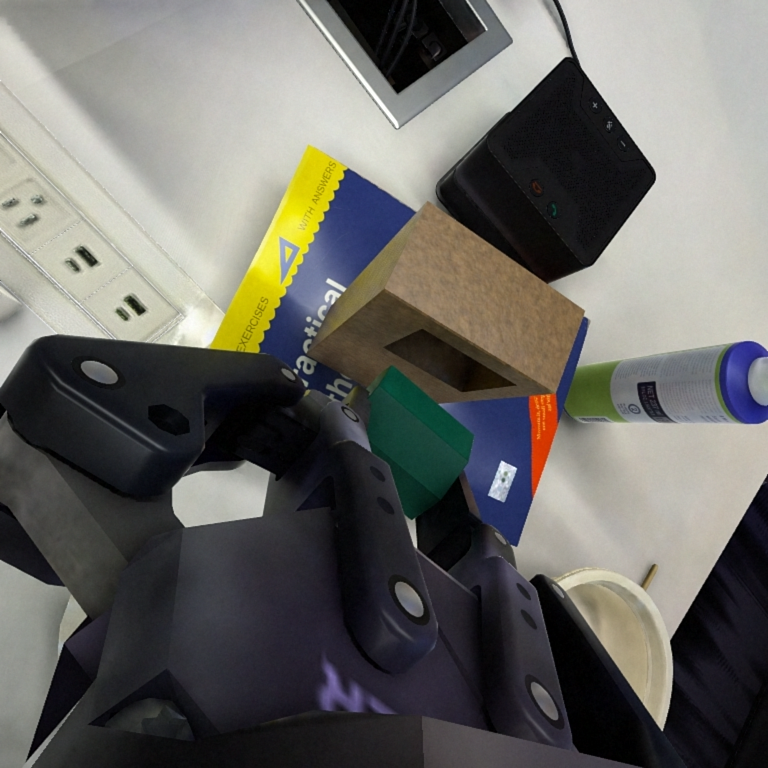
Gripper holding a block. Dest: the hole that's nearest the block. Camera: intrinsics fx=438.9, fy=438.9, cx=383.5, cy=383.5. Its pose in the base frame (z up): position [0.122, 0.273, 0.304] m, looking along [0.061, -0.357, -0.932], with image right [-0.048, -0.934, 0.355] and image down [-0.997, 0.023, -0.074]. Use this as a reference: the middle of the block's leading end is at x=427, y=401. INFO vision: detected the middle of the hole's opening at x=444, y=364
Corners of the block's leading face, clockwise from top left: x=382, y=370, x=393, y=363, x=476, y=435, x=458, y=434
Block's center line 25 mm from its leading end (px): x=386, y=454
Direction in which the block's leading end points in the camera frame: [0.62, -0.76, 0.20]
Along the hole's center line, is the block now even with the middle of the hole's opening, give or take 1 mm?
No
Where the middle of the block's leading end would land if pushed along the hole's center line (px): x=445, y=361
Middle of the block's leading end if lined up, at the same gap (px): x=427, y=404
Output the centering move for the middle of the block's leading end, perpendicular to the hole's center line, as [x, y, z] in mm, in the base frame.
[-0.9, -1.6, -3.2]
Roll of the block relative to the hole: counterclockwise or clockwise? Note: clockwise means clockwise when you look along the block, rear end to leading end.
Counterclockwise
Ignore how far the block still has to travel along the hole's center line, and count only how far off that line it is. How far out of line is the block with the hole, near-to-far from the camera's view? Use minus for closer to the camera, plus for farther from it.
-3.7 mm
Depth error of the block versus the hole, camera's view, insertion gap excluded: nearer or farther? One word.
nearer
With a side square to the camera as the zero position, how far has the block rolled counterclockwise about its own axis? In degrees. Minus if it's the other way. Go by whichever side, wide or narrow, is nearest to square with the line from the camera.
-11
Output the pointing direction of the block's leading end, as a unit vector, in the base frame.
[0.74, -0.67, 0.09]
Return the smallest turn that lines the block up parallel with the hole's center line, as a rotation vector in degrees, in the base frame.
[3, 5, 13]
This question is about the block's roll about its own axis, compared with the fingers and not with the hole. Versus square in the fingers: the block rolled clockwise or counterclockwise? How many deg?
Counterclockwise, 3°
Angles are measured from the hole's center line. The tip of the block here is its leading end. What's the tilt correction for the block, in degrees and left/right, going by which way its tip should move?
14° left
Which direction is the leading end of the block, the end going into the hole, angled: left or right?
right
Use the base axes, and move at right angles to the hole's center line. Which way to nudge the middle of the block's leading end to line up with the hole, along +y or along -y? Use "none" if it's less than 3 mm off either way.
none
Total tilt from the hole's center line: 14°
